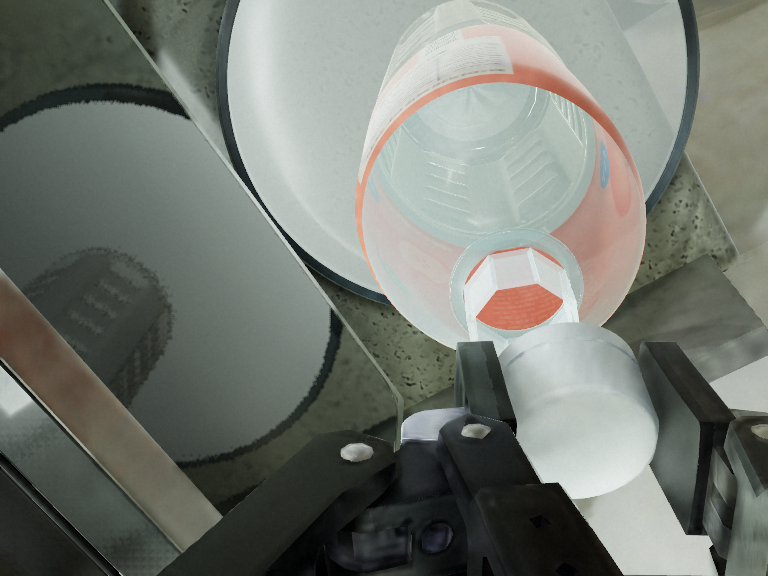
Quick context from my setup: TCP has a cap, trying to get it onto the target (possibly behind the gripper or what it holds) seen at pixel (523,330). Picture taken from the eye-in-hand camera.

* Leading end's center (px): [562, 380]
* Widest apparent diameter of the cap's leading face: 150 px
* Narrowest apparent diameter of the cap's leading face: 110 px
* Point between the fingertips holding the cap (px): [561, 384]
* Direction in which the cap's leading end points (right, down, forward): [0.01, -0.56, 0.83]
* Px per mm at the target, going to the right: 4.6
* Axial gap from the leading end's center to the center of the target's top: 10 mm
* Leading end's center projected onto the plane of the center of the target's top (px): [556, 356]
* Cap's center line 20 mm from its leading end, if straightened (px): [577, 435]
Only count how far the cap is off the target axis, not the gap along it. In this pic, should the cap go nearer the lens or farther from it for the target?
Nearer
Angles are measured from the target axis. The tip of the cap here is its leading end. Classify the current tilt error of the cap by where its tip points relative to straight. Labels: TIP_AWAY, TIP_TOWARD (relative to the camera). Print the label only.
TIP_TOWARD
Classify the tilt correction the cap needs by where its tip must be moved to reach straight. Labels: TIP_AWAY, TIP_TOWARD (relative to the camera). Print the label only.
TIP_AWAY
